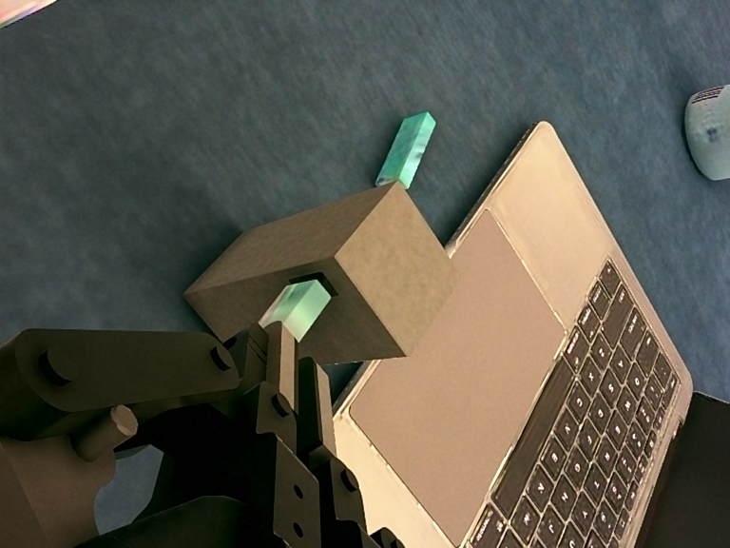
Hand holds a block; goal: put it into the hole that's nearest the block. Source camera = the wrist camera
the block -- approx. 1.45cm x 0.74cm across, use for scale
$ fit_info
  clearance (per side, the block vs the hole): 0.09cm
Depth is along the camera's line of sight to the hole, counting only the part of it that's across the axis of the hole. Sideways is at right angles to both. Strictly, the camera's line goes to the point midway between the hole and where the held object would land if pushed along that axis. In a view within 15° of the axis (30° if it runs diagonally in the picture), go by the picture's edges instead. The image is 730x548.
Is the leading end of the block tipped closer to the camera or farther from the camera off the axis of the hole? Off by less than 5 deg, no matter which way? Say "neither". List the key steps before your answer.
Leading end at x=308, y=291
10 mm back along its center line: x=290, y=315
If it were straight, that would be at x=289, y=314
The difference has a component of 0.6 px farther from the camera
At about 1.81 px/mm, that's 0.6 / 1.81 = 0.3 mm
Its tail end leans asin(0.3 / 10) = 2° that way, so its leading end points closer to the camera
Final answer: neither
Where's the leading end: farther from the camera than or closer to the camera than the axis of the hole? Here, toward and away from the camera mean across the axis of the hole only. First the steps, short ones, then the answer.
Leading end at x=308, y=291, hole at x=313, y=287
Gap along the axis ≈ 3.3 mm
Pushed straight in, it lands at x=315, y=283
Its miss has a component of 3.9 px closer to the camera
Scale that way ≈ 1.88 px/mm
Offset = 3.9 / 1.88 = 2.1 mm
Final answer: closer
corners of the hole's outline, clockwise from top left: x=287, y=279, x=321, y=271, x=339, y=295, x=304, y=302
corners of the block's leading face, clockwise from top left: x=286, y=285, x=316, y=278, x=332, y=297, x=301, y=302
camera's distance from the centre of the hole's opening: 22.8 cm
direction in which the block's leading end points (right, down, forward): [0.48, -0.67, 0.56]
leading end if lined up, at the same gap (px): x=307, y=294
